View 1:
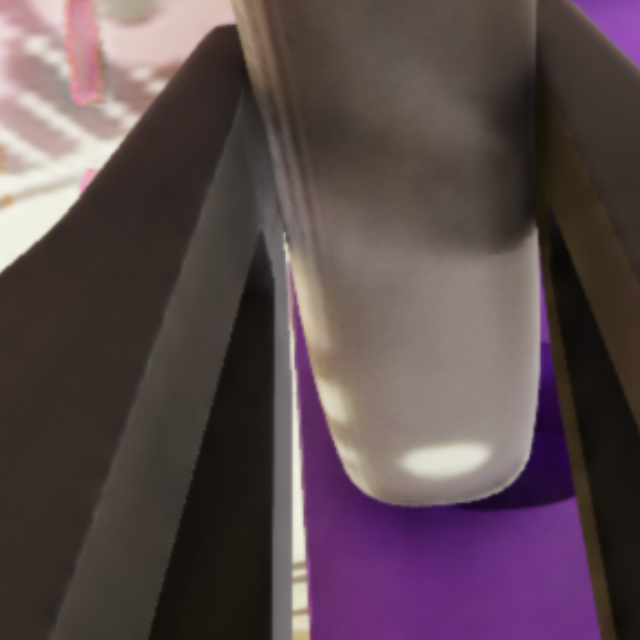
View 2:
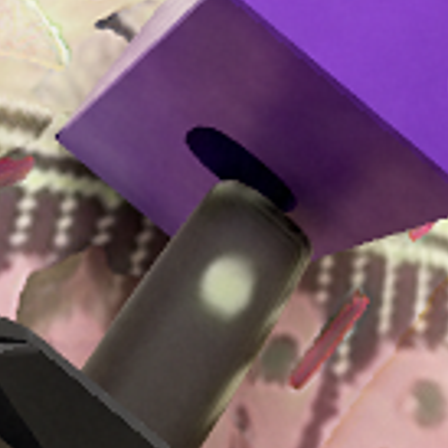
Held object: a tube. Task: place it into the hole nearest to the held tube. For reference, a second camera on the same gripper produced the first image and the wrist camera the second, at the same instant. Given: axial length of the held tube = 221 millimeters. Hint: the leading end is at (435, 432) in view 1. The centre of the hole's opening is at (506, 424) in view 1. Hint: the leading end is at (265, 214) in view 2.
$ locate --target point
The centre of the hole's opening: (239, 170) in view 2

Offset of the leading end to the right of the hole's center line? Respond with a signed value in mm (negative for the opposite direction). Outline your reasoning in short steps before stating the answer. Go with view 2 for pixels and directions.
Leading end at (265, 214), hole at (239, 170)
Gap along the axis ≈ 3.2 mm
Pushed straight in, it lands at (276, 197)
Its miss has a component of 45.5 px right
Scale that way ≈ 6.42 px/mm
Offset = 45.5 / 6.42 = 7.1 mm
So: 7.1

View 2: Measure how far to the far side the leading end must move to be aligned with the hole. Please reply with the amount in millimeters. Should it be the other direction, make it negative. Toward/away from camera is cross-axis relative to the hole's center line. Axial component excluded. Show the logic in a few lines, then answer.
View 2: leading end at (265, 214), hole at (239, 170)
View 1: leading end at (435, 432), hole at (506, 424)
Let g be the gap along the axis, d the offset away from view 2's camera, and s the offset to the right in view 2
s ≈ 7.1 mm
In view 2 it looks 3.0 mm out along the axis: 0.94 g + 0.35 d - 0.01 s = 3.0
In view 1 it looks -0.7 mm out along the axis: 0.34 g + 0.9 d - 0.26 s = -0.7
Solving: g = 3.3 mm, d = 0.0 mm
So: 0.0
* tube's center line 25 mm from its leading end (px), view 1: (423, 326)
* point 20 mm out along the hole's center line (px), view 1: (504, 346)
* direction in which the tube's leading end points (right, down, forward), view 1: [0.04, 0.45, 0.89]
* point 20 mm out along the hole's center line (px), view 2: (166, 280)
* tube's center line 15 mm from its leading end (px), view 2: (210, 299)
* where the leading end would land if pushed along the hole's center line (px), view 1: (436, 443)

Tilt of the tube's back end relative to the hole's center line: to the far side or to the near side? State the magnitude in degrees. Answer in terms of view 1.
1 degree to the far side

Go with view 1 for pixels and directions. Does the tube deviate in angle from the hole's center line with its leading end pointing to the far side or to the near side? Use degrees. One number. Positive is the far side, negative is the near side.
-1

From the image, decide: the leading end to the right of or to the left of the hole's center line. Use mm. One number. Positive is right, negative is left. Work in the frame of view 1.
-6.9
